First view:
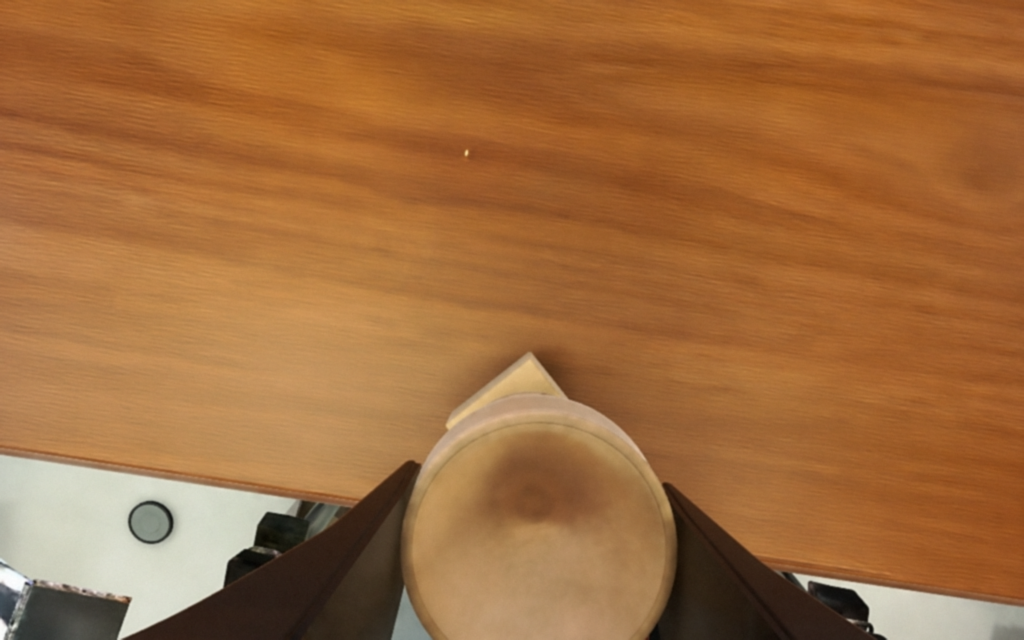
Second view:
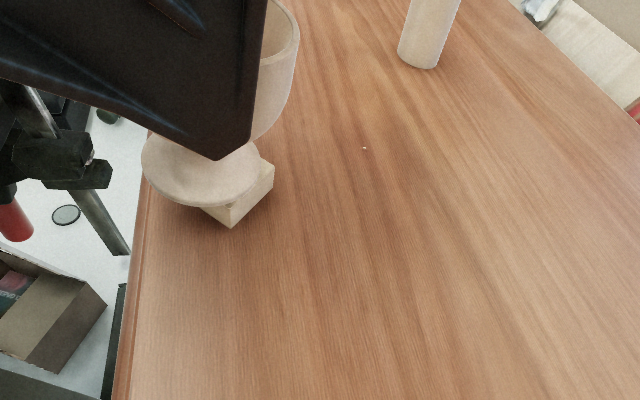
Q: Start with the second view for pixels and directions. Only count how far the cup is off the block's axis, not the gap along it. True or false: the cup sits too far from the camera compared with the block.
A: False
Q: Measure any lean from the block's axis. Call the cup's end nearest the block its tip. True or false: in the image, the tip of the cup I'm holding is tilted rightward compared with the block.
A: False
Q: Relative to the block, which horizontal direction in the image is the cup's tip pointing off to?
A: Left
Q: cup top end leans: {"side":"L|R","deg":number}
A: {"side":"R","deg":5}
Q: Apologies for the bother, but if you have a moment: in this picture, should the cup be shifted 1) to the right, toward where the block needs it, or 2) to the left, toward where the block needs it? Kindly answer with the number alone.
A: 1
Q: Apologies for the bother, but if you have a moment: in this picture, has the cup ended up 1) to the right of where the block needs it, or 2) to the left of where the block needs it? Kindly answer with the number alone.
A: 2
